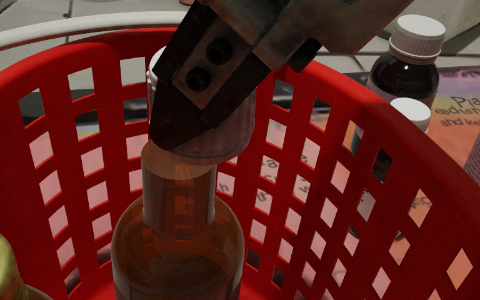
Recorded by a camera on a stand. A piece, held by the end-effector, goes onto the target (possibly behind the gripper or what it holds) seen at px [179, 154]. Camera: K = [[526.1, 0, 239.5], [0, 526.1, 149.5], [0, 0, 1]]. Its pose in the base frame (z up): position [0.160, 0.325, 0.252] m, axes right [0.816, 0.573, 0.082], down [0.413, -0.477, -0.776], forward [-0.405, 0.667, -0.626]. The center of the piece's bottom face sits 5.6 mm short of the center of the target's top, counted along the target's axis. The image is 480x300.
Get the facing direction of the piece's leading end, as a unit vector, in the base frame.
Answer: [0.00, 0.06, -1.00]
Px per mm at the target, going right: 3.2
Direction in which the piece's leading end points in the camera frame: [-0.05, 0.74, 0.67]
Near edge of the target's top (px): (178, 180)
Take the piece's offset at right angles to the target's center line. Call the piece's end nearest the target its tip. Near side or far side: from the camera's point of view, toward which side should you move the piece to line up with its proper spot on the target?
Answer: Near side
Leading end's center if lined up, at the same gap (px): (179, 140)
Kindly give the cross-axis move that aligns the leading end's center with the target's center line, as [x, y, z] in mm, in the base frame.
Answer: [-3.0, -7.5, 0.0]
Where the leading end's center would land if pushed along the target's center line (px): (201, 146)
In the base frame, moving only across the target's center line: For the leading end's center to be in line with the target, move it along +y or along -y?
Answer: -y
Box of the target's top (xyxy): [140, 131, 217, 180]
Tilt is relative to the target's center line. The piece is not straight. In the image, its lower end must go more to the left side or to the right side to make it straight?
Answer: left
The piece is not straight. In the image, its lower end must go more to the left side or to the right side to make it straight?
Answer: left
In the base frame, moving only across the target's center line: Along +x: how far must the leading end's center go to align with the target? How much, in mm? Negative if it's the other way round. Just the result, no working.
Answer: -3
